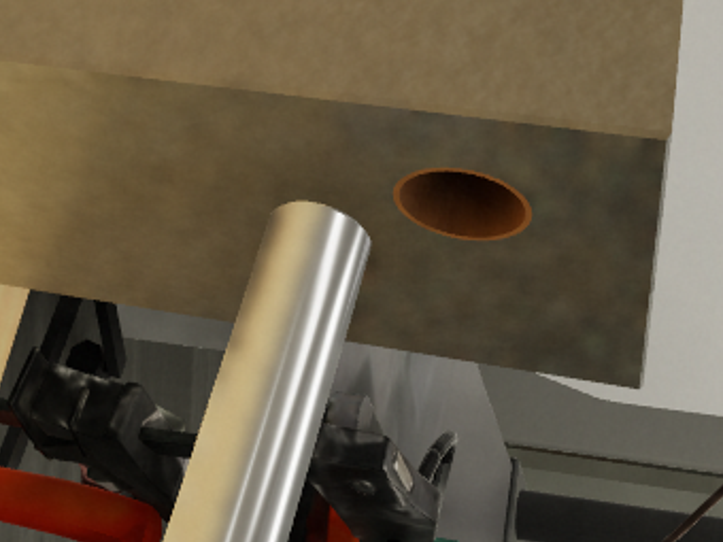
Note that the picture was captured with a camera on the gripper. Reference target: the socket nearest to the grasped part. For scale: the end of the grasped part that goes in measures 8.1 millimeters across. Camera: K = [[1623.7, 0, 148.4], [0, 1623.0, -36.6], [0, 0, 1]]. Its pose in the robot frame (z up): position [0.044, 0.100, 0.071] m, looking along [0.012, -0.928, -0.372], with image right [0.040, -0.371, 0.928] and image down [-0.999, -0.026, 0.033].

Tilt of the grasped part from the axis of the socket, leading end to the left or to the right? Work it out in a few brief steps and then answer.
Leading end at (321, 226)
20 mm back along its center line: (247, 472)
If it were straight, that would be at (264, 475)
The difference has a component of 18.0 px to the left
At about 14.54 px/mm, that's 18.0 / 14.54 = 1.2 mm
Its rear end leans asin(1.2 / 20) = 3° that way, so its leading end points to the right
So: right

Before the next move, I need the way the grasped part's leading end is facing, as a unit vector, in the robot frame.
[0.78, -0.62, 0.06]

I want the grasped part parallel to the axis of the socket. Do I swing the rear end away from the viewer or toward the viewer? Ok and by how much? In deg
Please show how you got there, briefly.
If it were straight, the grasped part would be seen about 61° from end-on
It's seen about 62° from end-on
Its rear end leans 62 - 61 = 1° away from the viewer, so its leading end points toward the viewer
So: 1° toward

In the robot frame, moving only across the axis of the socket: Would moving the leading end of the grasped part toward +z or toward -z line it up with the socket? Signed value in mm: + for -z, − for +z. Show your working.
Move to the right ≈ 10.3 mm, along [-0.16, -0.20, 0.97]
Move away from the viewer ≈ 5.7 mm, along [-0.60, -0.76, -0.25]
z: 10.3 × 0.97 + 5.7 × -0.25 = 8.6 mm
So: -8.6

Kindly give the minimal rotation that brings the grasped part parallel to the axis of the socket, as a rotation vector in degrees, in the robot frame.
[2, 3, 0]

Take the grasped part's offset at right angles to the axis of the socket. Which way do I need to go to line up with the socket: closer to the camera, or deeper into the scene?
Deeper into the scene.
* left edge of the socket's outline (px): (399, 191)
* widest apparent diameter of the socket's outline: 128 px
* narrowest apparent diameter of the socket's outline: 63 px
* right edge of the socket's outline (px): (524, 219)
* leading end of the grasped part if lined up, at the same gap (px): (446, 290)
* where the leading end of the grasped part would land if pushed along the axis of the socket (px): (341, 140)
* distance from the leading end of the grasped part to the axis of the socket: 11.8 mm
